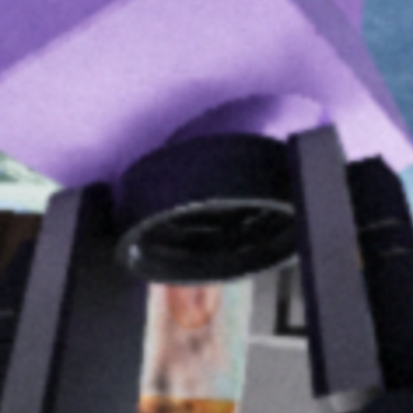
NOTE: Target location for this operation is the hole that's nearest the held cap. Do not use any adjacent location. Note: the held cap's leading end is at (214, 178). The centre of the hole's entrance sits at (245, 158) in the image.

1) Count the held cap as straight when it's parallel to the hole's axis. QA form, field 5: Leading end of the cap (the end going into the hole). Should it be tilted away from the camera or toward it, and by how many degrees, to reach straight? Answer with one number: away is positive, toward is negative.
5°
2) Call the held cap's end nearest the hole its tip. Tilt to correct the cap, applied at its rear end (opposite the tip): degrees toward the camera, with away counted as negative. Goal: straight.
5°
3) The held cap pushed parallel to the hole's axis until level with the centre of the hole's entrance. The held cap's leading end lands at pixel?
(209, 159)
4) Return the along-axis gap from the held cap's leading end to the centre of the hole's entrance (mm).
3.3
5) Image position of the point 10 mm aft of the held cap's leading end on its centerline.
(219, 244)
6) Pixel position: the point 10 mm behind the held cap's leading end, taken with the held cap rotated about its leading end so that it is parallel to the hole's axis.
(231, 238)
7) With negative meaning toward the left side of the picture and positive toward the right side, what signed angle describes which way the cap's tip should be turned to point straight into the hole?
-10°
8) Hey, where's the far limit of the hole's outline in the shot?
(258, 206)
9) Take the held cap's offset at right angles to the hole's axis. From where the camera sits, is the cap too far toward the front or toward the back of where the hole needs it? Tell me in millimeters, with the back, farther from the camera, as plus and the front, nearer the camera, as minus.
-2.8 mm
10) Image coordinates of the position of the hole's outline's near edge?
(230, 101)
